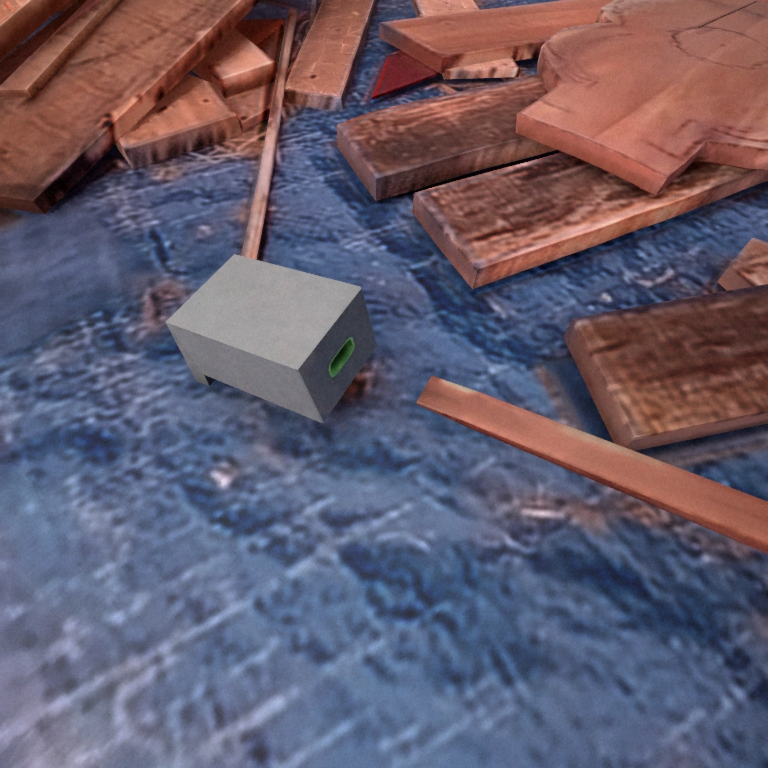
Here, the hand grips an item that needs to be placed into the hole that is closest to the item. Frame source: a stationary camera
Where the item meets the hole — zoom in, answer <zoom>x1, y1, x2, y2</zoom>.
<zoom>270, 230, 600, 560</zoom>
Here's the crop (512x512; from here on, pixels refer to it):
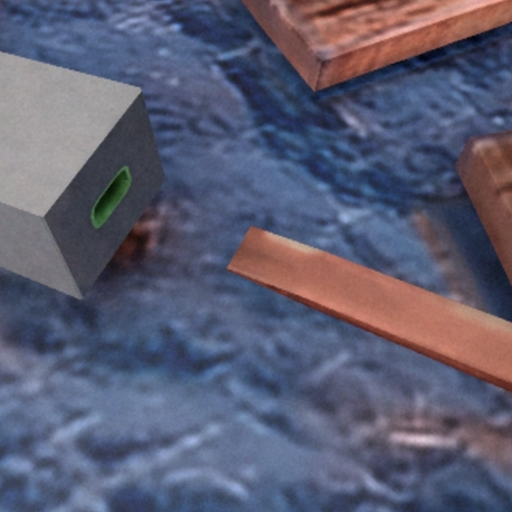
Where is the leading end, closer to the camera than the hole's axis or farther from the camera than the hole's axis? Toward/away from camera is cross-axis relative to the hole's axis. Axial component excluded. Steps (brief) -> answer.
Leading end at (238, 247), hole at (111, 197)
Gap along the axis ≈ 26.4 mm
Pushed straight in, it lands at (117, 206)
Its miss has a component of 8.6 px farther from the camera
Scale that way ≈ 2.61 px/mm
Offset = 8.6 / 2.61 = 3.3 mm
Answer: Farther
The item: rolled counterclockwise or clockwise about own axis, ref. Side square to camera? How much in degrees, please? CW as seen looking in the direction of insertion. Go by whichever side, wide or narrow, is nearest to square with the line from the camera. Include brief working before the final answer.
Across its leading end, its midline runs from (226, 268) to (251, 226)
Square to the camera, that would run from (227, 273) to (250, 220)
So it's rolled about 32° clockwise
Answer: Clockwise, 32 degrees
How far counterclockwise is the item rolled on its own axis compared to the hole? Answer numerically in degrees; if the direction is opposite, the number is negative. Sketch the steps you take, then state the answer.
Across its leading end, its midline runs from (226, 268) to (251, 226)
Matched to the hole, that would run from (226, 269) to (251, 226)
So it's rolled about 1° clockwise
Answer: -1
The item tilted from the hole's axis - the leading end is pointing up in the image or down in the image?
Up
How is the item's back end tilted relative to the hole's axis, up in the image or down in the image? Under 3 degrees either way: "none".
Down
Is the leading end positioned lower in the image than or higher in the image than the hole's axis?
Lower
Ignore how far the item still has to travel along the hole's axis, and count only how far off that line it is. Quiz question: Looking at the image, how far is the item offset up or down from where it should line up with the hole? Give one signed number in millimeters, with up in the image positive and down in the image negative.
-1.3 mm
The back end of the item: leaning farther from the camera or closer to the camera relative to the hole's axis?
Farther
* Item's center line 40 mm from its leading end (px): (458, 338)
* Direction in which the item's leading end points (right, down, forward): [-0.88, -0.37, 0.29]
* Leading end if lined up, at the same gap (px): (235, 238)
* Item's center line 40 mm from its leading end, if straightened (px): (464, 323)
